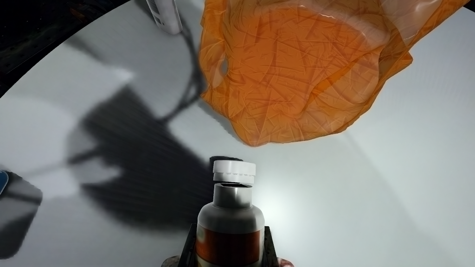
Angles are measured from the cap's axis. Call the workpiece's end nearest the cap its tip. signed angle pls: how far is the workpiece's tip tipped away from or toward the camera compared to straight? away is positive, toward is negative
-5°
